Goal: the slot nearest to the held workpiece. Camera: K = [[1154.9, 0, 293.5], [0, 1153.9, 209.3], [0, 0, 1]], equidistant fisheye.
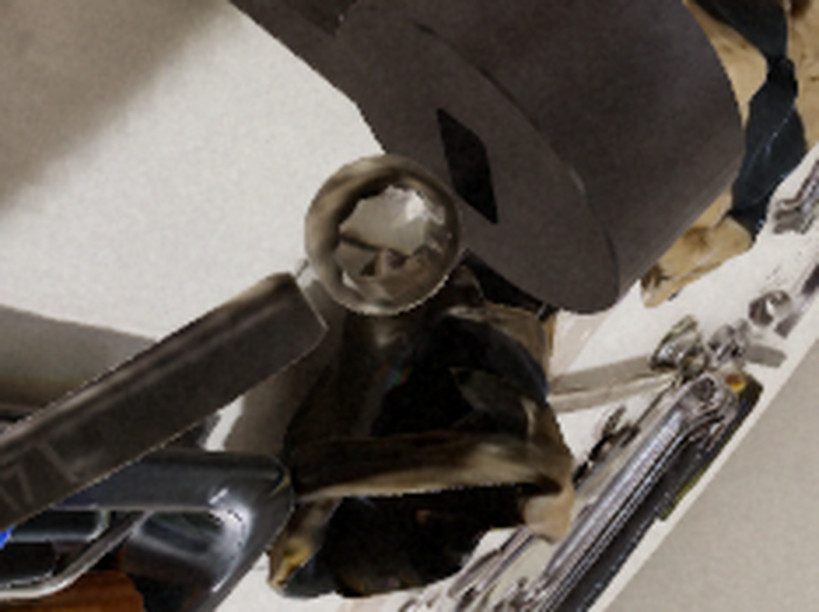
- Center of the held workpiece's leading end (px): x=448, y=193
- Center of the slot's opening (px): x=468, y=168
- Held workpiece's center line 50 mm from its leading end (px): x=145, y=378
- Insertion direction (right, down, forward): [0.74, -0.64, 0.20]
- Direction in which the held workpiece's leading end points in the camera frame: [0.85, -0.52, 0.04]
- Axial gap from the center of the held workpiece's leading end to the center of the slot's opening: 6.7 mm
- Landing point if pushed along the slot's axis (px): x=481, y=163
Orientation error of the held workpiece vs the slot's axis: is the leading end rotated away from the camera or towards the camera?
Towards
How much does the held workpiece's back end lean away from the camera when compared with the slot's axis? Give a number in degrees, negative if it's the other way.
8.2
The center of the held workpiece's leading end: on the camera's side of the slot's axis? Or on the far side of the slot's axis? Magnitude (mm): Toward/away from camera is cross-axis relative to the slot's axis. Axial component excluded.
Camera's side, 5.5 mm
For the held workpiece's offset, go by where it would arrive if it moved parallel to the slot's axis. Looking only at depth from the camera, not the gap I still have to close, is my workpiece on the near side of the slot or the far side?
It's on the near side.
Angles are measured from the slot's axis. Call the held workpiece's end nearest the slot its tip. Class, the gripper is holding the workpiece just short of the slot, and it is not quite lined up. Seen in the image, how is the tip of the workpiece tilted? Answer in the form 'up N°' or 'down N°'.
down 10.0°
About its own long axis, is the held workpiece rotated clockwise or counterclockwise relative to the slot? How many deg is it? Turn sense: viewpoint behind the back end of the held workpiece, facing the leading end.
Counterclockwise, 30.3°
